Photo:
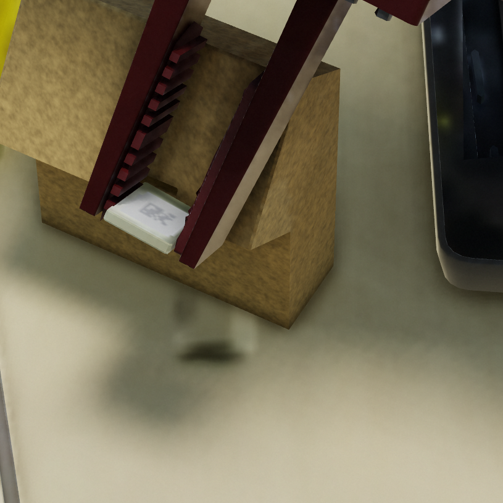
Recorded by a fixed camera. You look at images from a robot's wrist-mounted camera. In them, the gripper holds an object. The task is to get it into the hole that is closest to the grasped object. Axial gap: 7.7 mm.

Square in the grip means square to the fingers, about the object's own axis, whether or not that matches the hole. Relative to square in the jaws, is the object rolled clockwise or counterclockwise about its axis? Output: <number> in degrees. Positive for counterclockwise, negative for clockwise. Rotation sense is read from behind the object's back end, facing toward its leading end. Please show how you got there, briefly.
Across its leading end, its midline runs from (142, 185) to (205, 220)
Square in the fingers, that would run from (142, 186) to (205, 219)
So it's rolled about 1° clockwise
Answer: -1
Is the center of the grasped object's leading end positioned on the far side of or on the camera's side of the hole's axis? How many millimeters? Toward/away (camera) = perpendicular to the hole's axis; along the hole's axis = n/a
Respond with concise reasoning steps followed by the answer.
Leading end at (173, 203), hole at (144, 182)
Gap along the axis ≈ 7.7 mm
Pushed straight in, it lands at (188, 197)
Its miss has a component of 35.4 px towards the camera
Scale that way ≈ 3.79 px/mm
Offset = 35.4 / 3.79 = 9.3 mm
Answer: 9.3 mm to the camera's side
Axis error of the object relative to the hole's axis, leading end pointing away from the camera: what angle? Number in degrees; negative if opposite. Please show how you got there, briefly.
Leading end at (173, 203)
20 mm back along its center line: (145, 225)
If it were straight, that would be at (135, 218)
The difference has a component of 6.1 px towards the camera
At about 3.94 px/mm, that's 6.1 / 3.94 = 1.5 mm
Its back end leans asin(1.5 / 20) = 4° that way, so its leading end points away from the camera
Answer: +4
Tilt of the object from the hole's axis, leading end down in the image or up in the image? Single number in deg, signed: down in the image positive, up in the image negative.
-6
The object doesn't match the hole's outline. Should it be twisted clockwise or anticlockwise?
anticlockwise
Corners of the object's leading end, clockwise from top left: (145, 180), (207, 215), (202, 225), (140, 191)
